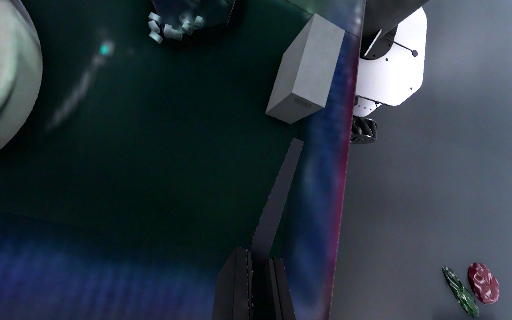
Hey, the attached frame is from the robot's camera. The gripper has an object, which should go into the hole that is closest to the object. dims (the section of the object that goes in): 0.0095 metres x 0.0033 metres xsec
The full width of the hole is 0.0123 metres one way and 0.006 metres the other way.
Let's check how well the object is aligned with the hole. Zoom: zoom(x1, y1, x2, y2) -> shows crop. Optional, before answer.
zoom(240, 90, 360, 210)
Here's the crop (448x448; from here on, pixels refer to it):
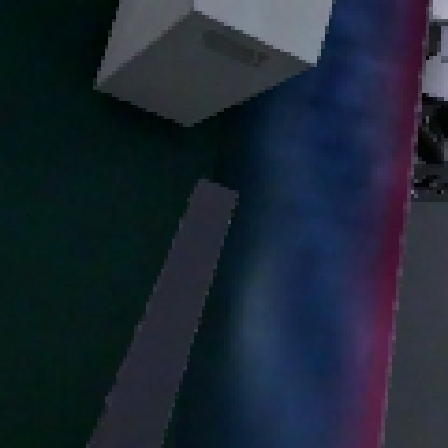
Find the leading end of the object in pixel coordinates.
(218, 186)
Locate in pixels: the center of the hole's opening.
(231, 49)
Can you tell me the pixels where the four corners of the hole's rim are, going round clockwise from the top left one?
(192, 40), (208, 28), (271, 57), (252, 68)
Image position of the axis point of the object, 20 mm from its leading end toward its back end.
(178, 296)
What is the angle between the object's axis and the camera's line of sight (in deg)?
74.3
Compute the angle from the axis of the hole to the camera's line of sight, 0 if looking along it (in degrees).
64.0
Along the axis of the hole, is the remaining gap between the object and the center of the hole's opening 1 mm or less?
no
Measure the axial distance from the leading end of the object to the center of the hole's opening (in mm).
23
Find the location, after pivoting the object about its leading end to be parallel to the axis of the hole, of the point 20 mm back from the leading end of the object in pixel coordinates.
(187, 298)
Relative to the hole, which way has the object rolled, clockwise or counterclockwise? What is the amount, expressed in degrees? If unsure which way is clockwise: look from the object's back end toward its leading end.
Hard to tell from this view: somewhere between 4.0° clockwise and 27.0° counterclockwise. A closer look or another angle would help.
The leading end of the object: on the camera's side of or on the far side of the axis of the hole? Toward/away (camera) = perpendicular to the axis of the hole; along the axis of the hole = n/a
far side
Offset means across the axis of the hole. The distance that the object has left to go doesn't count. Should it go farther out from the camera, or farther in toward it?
Farther in toward the camera, 4 mm.
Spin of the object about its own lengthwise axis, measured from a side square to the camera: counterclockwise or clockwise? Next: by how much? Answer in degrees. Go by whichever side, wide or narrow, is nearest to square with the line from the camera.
Hard to tell from this view: somewhere between 26.0° clockwise and 6.0° counterclockwise. I'd look again from closer, or from another side.
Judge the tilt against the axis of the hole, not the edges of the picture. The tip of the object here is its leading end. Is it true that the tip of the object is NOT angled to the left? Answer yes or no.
yes
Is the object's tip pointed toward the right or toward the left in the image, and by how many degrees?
Toward the right, 4.4°
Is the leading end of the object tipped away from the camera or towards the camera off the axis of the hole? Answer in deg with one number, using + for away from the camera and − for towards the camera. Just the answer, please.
-0.9
